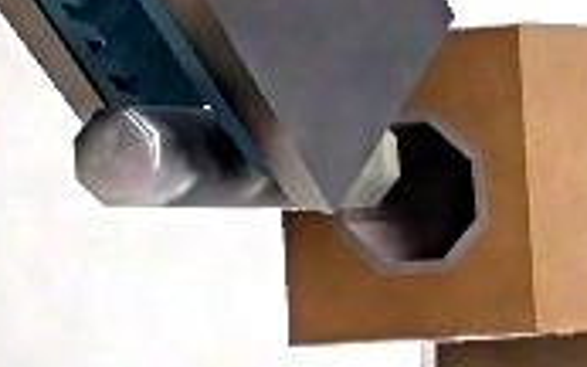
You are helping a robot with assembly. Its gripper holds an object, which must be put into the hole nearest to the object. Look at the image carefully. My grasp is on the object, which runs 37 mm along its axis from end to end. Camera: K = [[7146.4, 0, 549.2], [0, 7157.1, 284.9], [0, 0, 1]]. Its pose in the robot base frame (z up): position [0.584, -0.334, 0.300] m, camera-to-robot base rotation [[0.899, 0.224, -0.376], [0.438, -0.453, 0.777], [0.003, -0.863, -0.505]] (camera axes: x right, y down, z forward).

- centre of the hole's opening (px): (407, 192)
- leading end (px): (360, 160)
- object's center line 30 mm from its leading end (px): (164, 157)
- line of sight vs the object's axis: 25°
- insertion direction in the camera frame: [0.39, -0.01, 0.92]
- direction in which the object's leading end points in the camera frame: [0.40, -0.01, 0.91]
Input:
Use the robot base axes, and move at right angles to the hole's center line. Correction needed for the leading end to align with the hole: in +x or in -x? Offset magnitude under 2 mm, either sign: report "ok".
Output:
+x
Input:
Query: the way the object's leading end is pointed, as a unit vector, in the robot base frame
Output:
[0.02, 0.89, -0.45]
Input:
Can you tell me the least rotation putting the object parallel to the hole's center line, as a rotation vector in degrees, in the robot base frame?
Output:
[0, 0, 1]
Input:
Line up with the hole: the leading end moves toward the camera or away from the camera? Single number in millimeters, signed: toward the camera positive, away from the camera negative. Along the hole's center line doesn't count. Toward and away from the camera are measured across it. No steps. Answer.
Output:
2.4
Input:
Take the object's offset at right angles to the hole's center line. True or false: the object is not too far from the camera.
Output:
False
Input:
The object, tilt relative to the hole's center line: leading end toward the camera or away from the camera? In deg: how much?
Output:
toward, 1°
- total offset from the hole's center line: 3.2 mm
